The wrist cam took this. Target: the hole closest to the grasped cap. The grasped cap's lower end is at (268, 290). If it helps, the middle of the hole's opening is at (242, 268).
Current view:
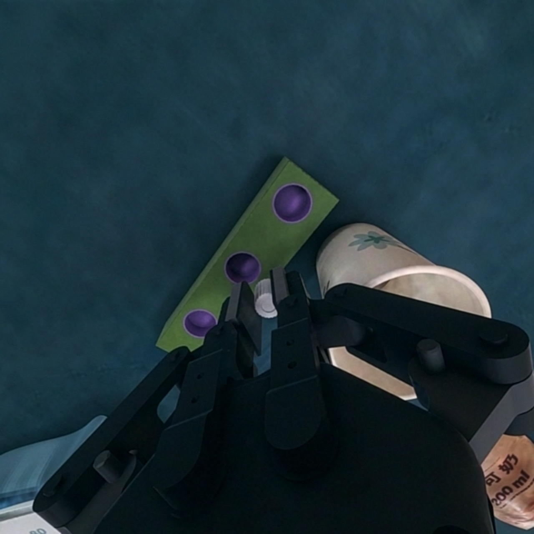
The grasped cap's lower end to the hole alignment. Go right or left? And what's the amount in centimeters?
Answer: 1.5 cm left

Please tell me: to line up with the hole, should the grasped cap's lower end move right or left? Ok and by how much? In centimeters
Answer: 1.5 cm left

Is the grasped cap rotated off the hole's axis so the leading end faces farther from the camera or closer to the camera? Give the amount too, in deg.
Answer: 4 degrees farther

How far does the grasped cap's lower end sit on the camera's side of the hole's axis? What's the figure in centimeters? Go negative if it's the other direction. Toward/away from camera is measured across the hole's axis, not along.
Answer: -0.5

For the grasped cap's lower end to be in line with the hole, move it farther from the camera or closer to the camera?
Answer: Closer
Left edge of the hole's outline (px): (225, 268)
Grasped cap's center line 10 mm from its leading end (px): (268, 298)
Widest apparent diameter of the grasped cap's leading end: 27 px
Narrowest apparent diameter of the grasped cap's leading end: 25 px
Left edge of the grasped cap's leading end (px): (254, 290)
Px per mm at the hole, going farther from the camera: 1.5
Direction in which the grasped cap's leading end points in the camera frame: [-0.01, -0.35, 0.94]
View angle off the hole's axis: 25 degrees
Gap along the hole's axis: 1.7 cm
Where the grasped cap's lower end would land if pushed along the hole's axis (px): (267, 276)
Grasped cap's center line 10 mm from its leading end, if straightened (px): (269, 300)
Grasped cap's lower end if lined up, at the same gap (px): (241, 282)
